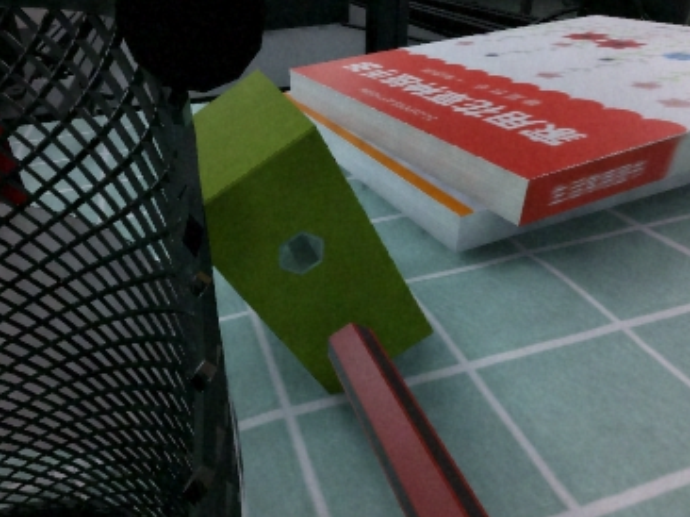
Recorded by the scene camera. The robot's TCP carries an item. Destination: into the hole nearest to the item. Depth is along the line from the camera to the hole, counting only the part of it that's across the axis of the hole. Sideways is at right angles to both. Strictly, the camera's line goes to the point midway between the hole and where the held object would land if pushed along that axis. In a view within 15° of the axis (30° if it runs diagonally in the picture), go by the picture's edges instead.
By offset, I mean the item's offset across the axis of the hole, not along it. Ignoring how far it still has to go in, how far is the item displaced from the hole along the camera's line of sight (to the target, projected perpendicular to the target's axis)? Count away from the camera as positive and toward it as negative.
+2 mm

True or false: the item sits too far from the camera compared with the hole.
True

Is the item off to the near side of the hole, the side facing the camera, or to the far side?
far
